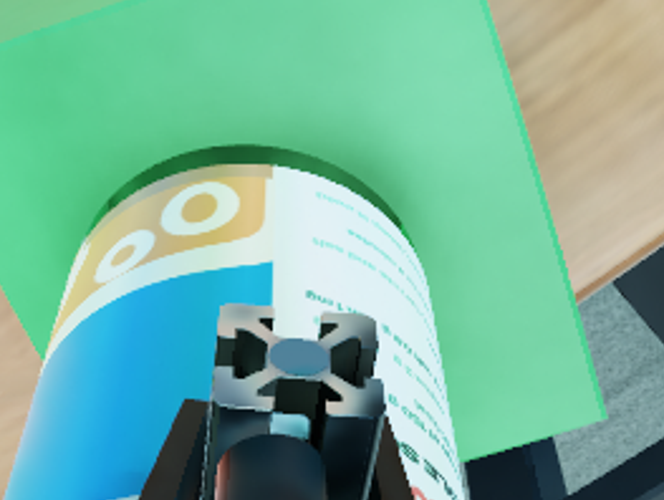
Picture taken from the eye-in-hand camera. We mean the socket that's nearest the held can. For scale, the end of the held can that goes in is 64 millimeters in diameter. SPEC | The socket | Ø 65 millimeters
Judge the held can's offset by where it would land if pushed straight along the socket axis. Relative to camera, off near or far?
Near
